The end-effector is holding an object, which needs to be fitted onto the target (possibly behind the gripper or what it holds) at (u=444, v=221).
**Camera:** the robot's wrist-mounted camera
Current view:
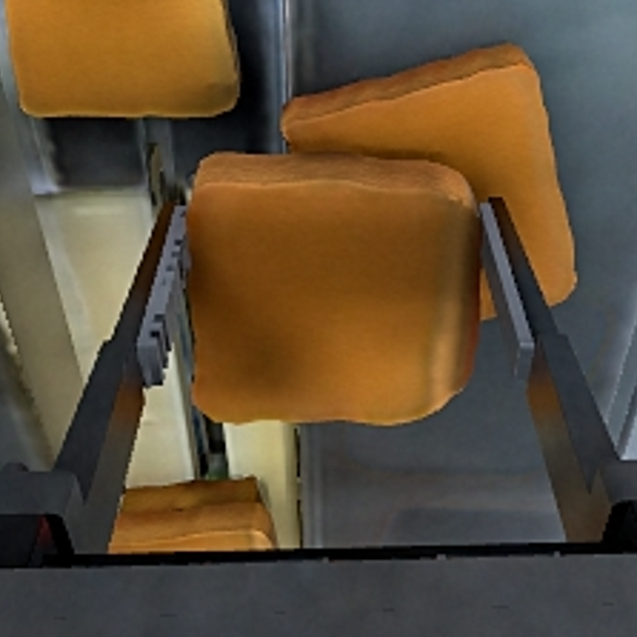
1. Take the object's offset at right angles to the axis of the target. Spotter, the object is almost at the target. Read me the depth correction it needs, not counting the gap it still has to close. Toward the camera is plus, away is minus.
+11 mm
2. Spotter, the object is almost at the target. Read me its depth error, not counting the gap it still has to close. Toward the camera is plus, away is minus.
-11 mm
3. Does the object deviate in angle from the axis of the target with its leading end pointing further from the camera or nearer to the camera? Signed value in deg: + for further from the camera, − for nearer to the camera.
0
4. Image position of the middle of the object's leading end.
(334, 280)
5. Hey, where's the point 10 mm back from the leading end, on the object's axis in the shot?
(335, 308)
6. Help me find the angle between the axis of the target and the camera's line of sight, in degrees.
44°
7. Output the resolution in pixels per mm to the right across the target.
3.5
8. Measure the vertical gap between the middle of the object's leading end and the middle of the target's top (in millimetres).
5 mm
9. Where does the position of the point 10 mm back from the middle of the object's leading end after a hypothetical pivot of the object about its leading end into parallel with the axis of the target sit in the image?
(336, 308)
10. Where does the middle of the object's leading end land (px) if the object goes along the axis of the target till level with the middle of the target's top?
(333, 267)
